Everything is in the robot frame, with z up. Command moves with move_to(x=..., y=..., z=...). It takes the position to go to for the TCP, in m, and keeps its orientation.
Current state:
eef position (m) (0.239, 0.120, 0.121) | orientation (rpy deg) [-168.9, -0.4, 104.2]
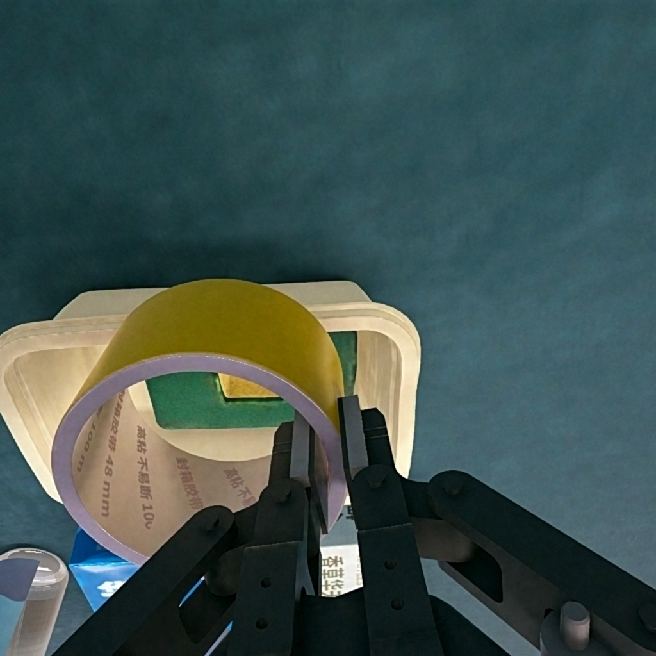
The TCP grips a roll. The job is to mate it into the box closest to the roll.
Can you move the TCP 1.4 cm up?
move_to(x=0.239, y=0.120, z=0.135)
